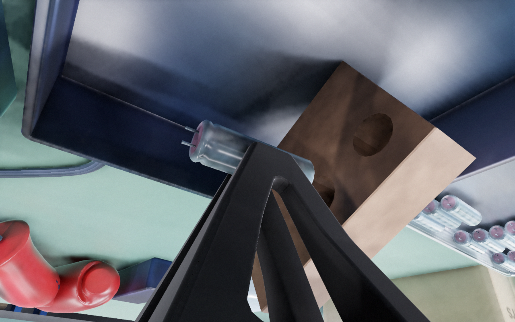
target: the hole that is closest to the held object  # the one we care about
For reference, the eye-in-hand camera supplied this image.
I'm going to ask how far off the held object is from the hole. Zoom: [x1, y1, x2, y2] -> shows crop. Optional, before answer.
[130, 0, 410, 280]
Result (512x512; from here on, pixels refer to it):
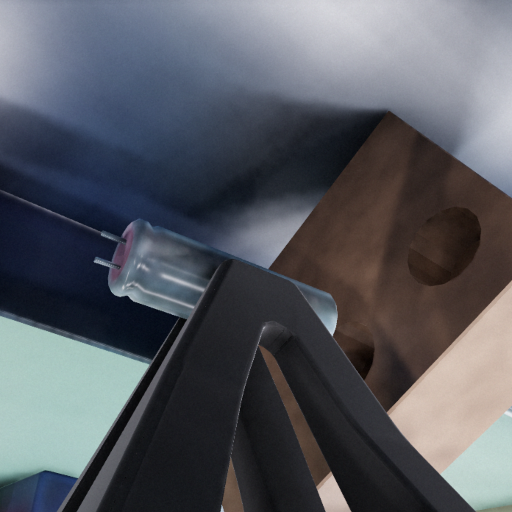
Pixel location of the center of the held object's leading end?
[317, 326]
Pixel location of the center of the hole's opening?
[344, 358]
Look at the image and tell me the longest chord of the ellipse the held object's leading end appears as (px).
69 px
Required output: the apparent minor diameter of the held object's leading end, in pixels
37 px
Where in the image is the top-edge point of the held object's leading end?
[330, 293]
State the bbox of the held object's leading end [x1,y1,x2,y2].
[297, 293, 340, 359]
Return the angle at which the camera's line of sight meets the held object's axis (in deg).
58.3°
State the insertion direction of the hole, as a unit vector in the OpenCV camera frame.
[0.79, 0.36, 0.49]
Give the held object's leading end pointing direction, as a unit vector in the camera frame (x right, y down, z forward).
[0.86, 0.32, 0.40]
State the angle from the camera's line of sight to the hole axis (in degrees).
48.9°
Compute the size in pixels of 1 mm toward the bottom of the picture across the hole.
4.6
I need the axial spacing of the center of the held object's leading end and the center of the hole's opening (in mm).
16.6 mm
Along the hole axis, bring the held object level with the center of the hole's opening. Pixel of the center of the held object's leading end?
[376, 353]
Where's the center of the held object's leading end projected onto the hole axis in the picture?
[287, 333]
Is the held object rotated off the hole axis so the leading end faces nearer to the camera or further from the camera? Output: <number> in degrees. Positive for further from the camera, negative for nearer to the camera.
-6.1
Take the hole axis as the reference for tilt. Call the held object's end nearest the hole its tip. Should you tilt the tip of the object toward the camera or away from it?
away
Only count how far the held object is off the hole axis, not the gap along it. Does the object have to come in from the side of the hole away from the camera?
No
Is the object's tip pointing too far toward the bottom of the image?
No
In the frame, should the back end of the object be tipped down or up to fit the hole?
up
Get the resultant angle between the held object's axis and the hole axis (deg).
7.4°
